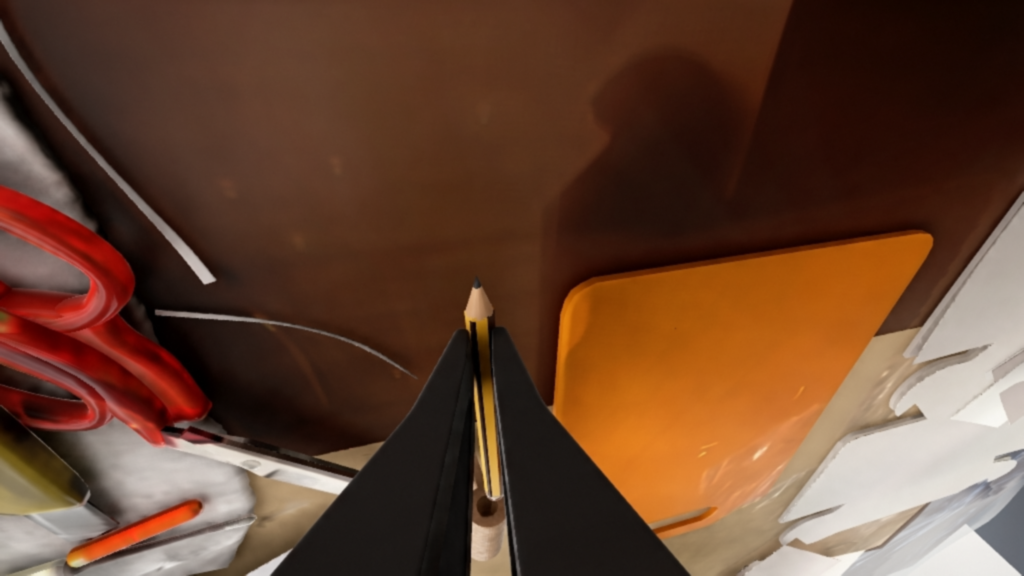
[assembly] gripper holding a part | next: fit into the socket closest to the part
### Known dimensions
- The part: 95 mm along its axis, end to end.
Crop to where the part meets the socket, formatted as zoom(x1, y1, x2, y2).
zoom(440, 430, 550, 540)
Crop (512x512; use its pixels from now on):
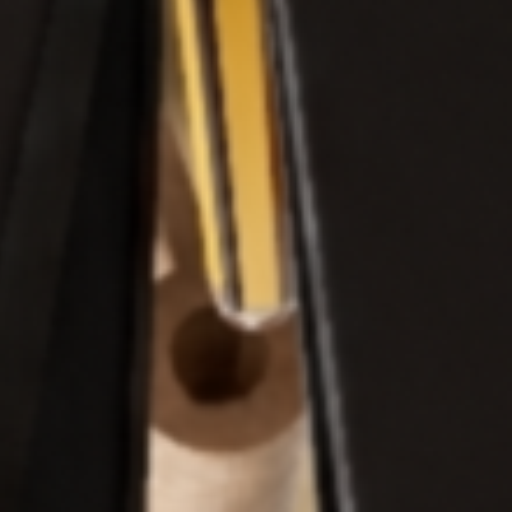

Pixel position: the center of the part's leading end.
(256, 294)

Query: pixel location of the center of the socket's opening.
(219, 352)

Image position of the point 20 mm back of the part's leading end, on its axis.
(244, 151)

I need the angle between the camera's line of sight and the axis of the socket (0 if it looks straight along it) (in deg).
29

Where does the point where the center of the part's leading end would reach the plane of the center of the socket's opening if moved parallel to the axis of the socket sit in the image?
(248, 356)

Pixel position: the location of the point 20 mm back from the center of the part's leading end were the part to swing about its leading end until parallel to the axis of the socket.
(279, 133)

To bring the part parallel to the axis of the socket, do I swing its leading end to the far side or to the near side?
Near side

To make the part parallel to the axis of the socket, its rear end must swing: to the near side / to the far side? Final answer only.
Far side

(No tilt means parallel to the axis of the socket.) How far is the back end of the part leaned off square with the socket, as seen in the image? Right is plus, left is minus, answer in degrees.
-6°

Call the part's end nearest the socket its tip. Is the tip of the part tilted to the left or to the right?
The tip is tilted to the right.

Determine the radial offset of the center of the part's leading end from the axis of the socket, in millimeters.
2.2

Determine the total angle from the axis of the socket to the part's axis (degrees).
8
